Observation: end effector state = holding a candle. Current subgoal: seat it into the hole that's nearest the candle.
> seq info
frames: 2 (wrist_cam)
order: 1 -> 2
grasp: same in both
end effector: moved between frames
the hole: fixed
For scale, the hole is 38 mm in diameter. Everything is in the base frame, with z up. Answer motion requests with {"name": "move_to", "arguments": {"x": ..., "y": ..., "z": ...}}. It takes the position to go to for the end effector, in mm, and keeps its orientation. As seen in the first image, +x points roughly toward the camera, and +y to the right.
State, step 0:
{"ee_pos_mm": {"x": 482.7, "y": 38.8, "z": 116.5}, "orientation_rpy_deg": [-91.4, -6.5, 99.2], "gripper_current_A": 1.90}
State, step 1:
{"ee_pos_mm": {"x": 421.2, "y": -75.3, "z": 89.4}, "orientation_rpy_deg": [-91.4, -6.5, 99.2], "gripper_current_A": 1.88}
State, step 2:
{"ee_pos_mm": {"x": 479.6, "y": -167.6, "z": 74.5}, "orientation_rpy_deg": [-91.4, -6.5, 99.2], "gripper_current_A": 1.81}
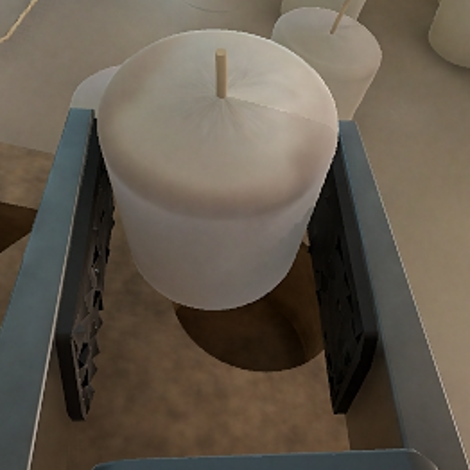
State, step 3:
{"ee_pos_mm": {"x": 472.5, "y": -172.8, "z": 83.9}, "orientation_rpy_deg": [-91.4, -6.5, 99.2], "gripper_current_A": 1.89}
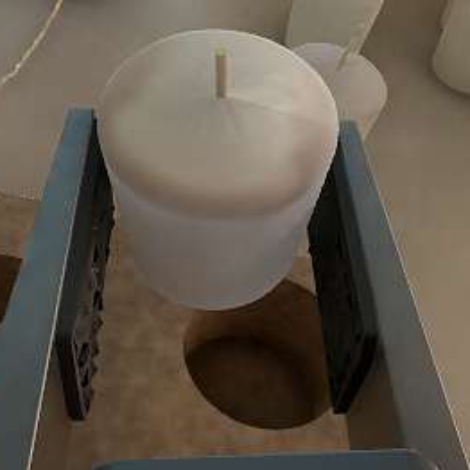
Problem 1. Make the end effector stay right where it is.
{"name": "move_to", "arguments": {"x": 472.5, "y": -172.8, "z": 83.9}}

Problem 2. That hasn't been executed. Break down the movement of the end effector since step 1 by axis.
{"x": 51.3, "y": -97.5, "z": -5.5}
